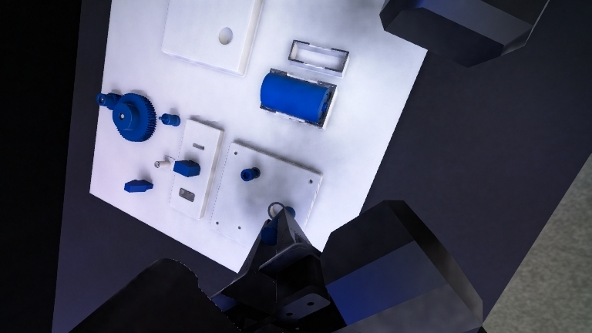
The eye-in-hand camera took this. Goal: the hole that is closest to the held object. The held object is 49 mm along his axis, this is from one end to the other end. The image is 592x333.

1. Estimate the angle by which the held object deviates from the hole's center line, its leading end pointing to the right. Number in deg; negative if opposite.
0.1
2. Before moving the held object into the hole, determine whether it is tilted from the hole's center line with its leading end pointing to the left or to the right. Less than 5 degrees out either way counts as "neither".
neither
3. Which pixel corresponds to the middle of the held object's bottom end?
(288, 213)
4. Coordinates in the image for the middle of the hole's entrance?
(277, 211)
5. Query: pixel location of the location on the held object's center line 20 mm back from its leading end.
(282, 221)
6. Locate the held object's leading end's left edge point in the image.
(281, 212)
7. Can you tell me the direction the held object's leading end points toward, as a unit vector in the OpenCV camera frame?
[0.25, -0.12, 0.96]
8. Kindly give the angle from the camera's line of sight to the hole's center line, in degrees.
28.5
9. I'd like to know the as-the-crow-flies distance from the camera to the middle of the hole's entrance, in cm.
20.6 cm
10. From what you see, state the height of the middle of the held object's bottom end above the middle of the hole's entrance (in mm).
6
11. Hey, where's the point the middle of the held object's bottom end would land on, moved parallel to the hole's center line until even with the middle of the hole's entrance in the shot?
(289, 211)
